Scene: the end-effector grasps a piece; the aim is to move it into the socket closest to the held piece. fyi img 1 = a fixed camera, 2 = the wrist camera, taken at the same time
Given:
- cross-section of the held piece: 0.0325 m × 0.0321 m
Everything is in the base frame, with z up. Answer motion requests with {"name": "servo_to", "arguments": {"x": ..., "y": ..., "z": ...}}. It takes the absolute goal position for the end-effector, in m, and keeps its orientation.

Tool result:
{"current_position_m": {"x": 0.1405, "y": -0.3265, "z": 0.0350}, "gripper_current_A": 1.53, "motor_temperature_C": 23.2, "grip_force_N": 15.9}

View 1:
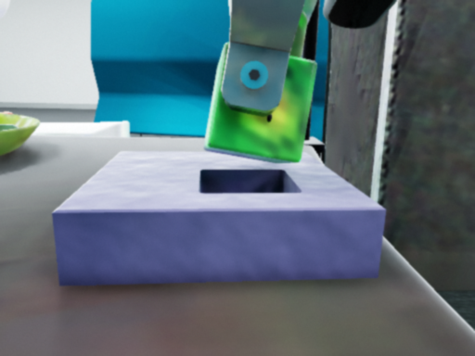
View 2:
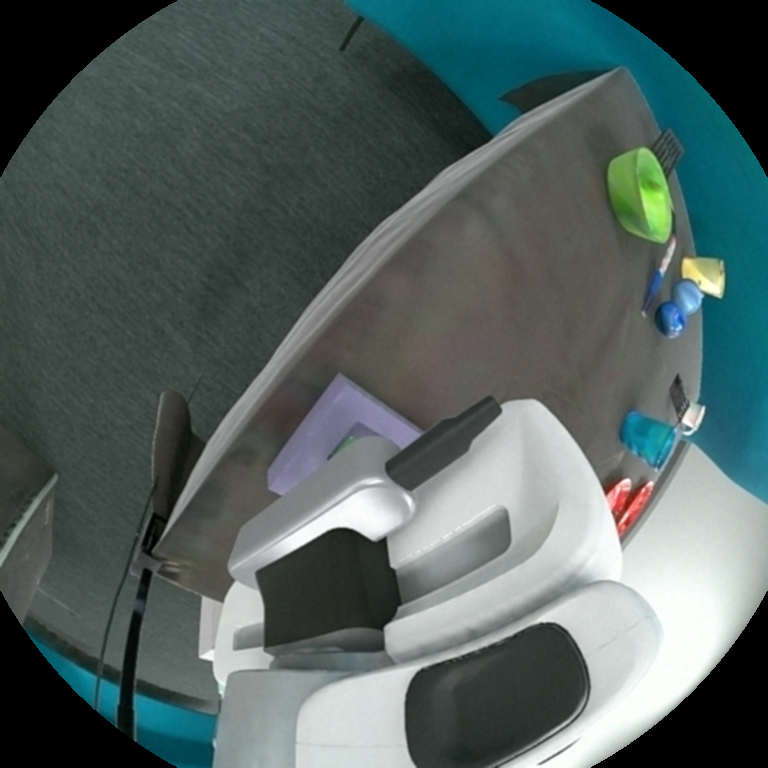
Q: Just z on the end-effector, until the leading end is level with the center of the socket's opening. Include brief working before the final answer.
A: Now at {"x": 0.1405, "y": -0.3265, "z": 0.0350}
Move by {"x": 0.0000, "y": 0.0000, "z": -0.0072}
x: 0.1405 + 0.0000 = 0.1405
y: -0.3265 + 0.0000 = -0.3265
z: 0.0350 - 0.0072 = 0.0278
=> {"name": "servo_to", "arguments": {"x": 0.1405, "y": -0.3265, "z": 0.0278}}
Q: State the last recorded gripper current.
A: 1.53 A
